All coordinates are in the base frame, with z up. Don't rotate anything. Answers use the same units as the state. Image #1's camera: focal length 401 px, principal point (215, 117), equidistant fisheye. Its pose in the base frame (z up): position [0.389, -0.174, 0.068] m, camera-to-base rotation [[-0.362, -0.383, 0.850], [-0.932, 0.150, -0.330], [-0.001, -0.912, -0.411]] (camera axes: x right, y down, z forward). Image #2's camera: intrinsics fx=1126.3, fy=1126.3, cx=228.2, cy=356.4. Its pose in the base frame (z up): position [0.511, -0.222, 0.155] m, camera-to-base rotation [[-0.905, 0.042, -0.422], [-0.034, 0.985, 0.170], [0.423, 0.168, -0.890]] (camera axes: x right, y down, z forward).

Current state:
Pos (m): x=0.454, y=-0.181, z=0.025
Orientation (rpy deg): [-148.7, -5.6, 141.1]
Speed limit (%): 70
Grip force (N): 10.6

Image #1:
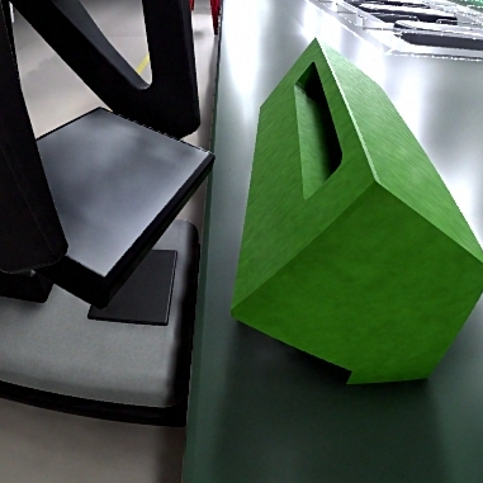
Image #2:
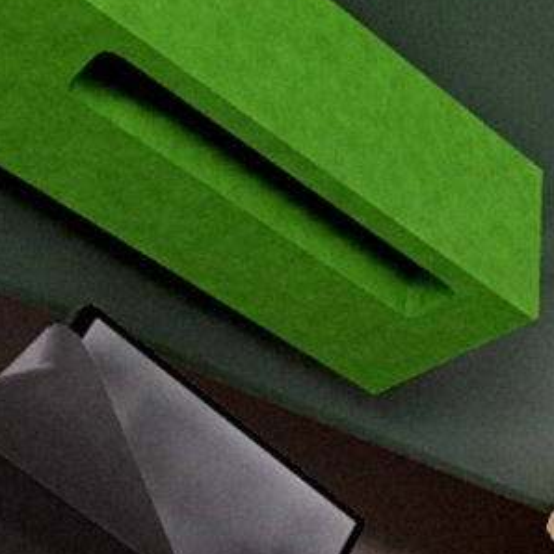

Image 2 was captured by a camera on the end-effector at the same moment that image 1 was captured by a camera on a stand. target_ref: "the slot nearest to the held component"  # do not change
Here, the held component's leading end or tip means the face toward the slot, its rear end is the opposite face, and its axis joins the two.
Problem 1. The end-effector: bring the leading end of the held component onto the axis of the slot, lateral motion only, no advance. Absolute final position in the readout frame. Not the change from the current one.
x=0.461, y=-0.203, z=0.047
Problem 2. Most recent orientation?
[-148.7, -5.6, 141.1]
